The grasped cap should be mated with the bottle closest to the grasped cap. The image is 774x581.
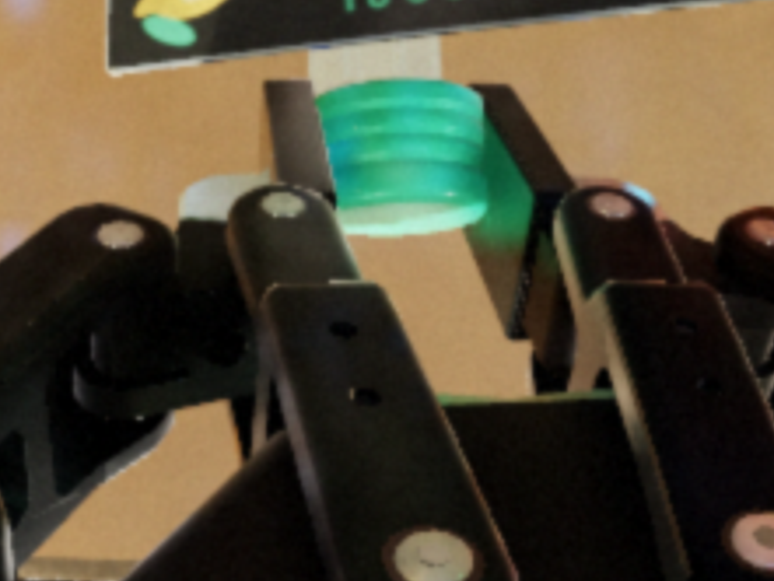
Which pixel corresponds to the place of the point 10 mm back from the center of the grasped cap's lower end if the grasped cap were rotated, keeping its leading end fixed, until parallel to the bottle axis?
[397, 172]
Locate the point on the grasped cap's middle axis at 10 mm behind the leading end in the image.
[397, 172]
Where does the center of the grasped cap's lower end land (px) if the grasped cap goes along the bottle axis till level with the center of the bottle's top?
[393, 88]
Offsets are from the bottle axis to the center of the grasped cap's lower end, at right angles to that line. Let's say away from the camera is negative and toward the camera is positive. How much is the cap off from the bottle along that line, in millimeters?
+3 mm
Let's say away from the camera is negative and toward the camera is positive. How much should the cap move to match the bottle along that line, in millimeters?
-3 mm
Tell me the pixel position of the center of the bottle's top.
[377, 95]
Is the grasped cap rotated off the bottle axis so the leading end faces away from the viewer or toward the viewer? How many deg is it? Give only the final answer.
0°
